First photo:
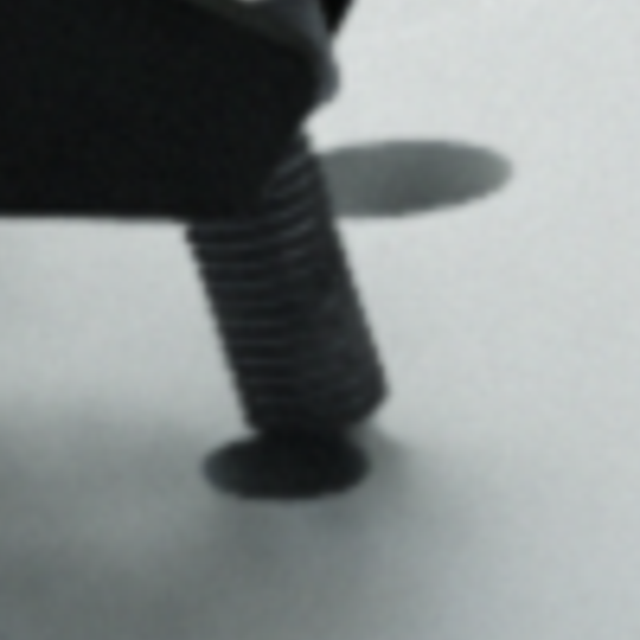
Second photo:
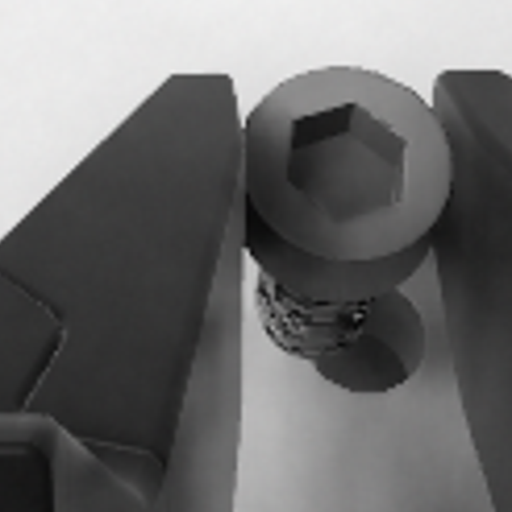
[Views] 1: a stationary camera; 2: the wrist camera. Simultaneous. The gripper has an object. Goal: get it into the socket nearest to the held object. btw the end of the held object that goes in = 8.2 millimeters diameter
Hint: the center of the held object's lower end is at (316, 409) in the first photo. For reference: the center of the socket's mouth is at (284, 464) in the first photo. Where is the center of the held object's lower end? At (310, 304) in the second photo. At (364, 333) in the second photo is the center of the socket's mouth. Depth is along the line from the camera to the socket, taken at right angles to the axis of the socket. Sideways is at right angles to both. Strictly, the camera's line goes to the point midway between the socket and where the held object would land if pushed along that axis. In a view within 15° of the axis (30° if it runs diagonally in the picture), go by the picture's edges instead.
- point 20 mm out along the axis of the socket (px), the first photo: (235, 162)
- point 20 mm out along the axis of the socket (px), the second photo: (394, 205)
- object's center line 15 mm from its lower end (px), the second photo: (328, 234)
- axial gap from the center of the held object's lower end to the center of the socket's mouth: 1.9 mm
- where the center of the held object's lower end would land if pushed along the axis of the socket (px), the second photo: (309, 314)
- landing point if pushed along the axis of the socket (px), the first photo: (320, 435)

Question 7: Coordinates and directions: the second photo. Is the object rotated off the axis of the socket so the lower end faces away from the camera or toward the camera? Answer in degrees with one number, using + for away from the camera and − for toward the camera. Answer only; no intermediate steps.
7

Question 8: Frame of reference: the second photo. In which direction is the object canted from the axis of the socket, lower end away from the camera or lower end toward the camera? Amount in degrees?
7 degrees away

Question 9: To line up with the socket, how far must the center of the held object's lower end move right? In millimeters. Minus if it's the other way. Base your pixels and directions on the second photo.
4.2

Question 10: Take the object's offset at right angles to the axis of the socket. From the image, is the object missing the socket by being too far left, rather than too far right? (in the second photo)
Yes
